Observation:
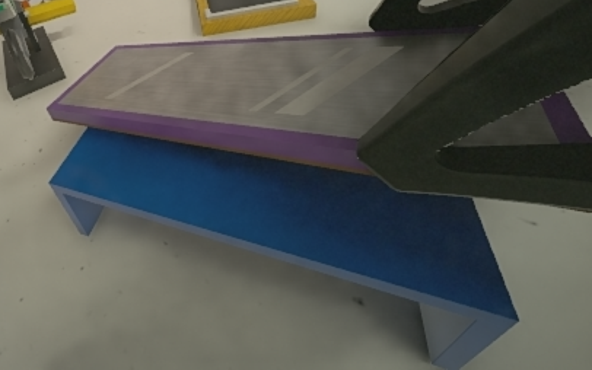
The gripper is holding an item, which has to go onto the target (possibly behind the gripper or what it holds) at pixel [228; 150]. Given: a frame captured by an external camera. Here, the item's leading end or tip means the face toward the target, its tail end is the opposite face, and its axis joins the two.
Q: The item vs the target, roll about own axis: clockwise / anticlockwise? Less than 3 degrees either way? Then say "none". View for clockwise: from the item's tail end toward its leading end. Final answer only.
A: clockwise

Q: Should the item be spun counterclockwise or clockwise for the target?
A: Counterclockwise

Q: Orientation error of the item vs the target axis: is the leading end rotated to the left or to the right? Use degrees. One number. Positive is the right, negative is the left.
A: +6.9

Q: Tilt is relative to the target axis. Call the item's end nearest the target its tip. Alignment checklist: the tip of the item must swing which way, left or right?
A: left

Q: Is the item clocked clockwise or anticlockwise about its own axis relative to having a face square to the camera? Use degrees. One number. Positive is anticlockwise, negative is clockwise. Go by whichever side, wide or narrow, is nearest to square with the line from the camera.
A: -25.7

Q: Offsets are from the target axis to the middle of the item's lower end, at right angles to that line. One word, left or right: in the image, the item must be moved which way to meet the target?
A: left

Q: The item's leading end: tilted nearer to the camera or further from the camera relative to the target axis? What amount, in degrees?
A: 5.0 degrees nearer

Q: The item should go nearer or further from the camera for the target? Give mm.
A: Nearer, 20.6 mm.

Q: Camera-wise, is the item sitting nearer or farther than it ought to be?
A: farther
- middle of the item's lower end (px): [229, 92]
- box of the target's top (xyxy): [47, 84, 522, 323]
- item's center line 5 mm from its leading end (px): [227, 83]
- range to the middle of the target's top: 14.7 cm
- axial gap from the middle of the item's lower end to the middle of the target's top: 1.54 cm
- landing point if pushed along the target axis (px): [231, 117]
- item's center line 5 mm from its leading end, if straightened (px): [228, 84]
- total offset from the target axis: 2.08 cm
